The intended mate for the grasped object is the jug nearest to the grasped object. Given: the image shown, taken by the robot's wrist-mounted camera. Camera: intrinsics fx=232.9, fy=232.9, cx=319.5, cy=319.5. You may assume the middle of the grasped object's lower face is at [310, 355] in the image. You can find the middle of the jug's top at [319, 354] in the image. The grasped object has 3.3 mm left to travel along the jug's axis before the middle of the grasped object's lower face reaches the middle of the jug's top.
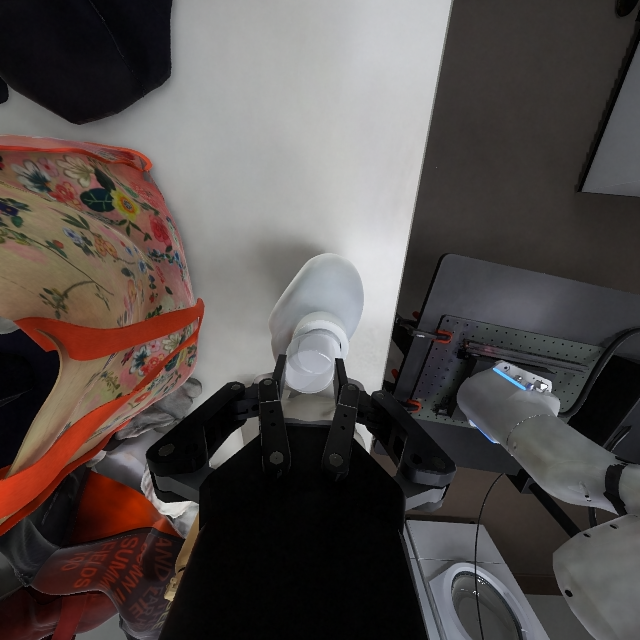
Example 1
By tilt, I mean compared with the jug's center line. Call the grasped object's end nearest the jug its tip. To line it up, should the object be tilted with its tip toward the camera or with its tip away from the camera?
Tilt it 4° with its tip away from the camera.
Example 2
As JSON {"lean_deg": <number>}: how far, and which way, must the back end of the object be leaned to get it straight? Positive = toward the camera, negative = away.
{"lean_deg": 4}
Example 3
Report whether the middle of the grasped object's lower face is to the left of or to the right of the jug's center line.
Left
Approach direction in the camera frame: [0.00, -0.32, 0.95]
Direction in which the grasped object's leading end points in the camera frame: [-0.01, -0.39, 0.92]
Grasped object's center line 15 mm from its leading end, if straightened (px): [310, 363]
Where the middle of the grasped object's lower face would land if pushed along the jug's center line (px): [310, 354]
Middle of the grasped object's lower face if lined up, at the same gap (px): [319, 355]
